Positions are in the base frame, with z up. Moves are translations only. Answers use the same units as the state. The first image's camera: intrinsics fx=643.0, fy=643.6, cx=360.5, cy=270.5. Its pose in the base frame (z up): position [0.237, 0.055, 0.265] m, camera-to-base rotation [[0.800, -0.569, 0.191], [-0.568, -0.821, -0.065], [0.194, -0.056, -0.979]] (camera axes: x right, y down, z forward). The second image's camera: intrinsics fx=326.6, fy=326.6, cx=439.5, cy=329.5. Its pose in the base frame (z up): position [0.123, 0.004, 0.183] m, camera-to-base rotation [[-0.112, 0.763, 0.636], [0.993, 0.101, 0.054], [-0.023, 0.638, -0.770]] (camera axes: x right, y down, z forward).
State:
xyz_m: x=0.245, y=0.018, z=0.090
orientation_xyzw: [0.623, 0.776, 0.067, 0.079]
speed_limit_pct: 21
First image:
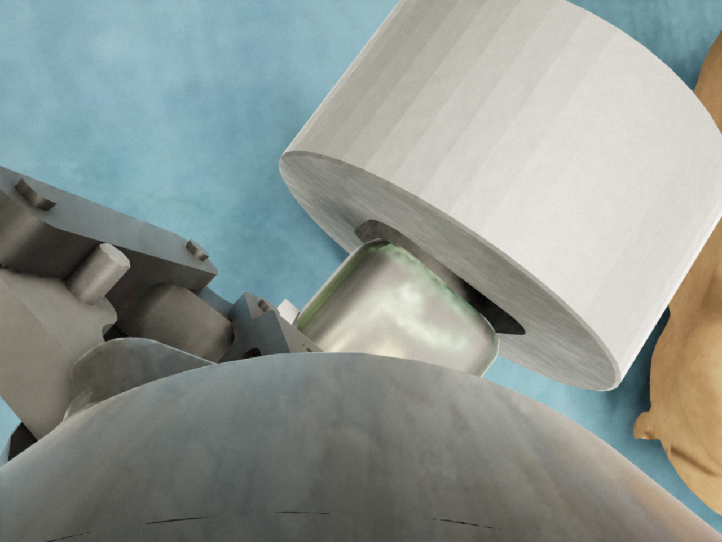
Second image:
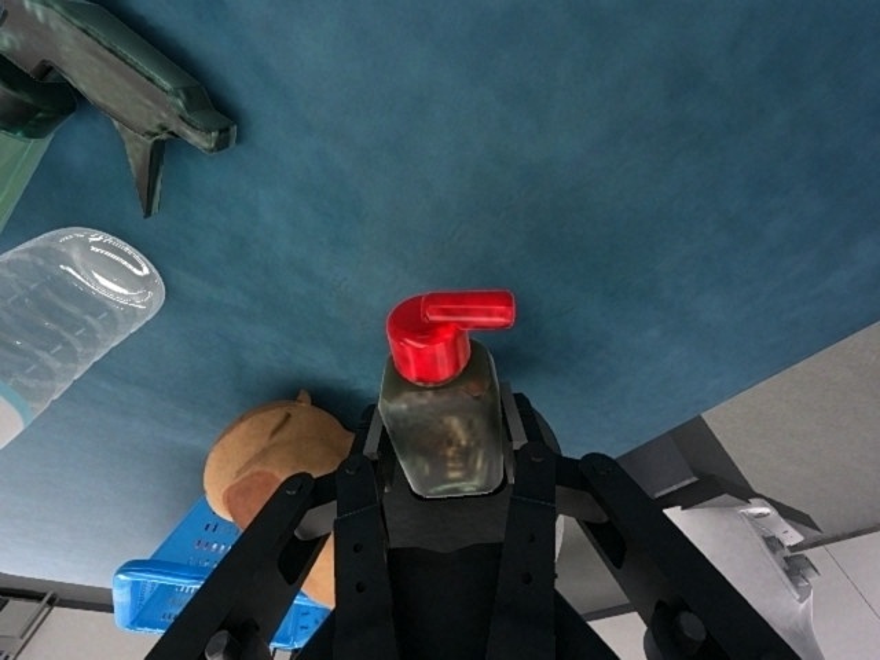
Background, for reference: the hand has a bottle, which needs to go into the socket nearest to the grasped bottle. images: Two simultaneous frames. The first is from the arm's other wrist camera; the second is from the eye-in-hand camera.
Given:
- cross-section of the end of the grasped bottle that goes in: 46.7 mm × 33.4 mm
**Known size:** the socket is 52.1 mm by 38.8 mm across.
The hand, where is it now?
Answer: x=0.245, y=0.018, z=0.090
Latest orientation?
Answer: [0.623, 0.776, 0.067, 0.079]
